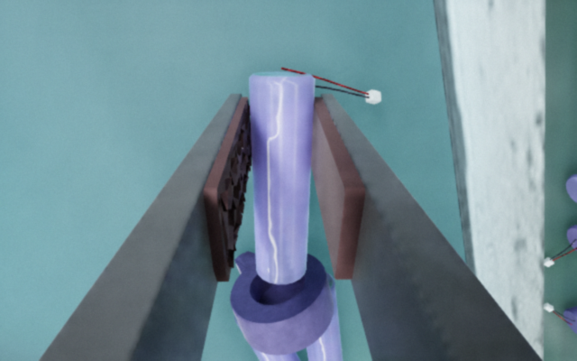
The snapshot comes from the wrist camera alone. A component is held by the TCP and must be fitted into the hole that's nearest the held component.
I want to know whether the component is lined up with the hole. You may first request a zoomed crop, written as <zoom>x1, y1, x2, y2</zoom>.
<zoom>140, 80, 420, 360</zoom>
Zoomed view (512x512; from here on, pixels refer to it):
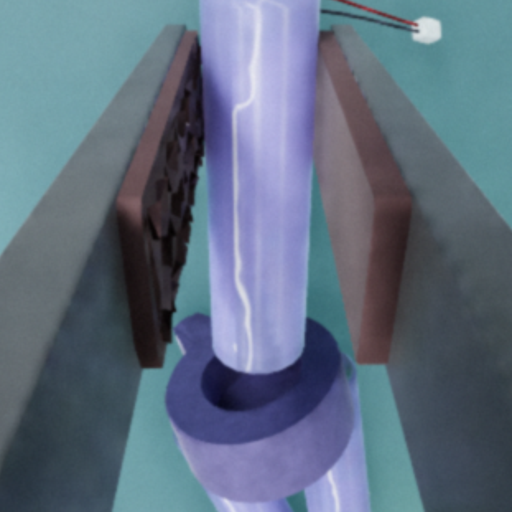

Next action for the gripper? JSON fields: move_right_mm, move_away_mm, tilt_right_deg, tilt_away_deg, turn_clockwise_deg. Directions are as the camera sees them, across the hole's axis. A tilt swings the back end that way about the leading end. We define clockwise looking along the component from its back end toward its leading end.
{"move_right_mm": -2.9, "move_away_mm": 7.5, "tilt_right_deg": -14, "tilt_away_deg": 4, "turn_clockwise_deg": 0}
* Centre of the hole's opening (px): (251, 369)
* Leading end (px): (258, 345)
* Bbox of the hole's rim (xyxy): [201, 333, 302, 411]
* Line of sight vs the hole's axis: 50°
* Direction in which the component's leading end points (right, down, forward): [-0.02, 0.92, 0.40]
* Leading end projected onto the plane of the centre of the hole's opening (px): (272, 387)
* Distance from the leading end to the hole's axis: 0.8 cm
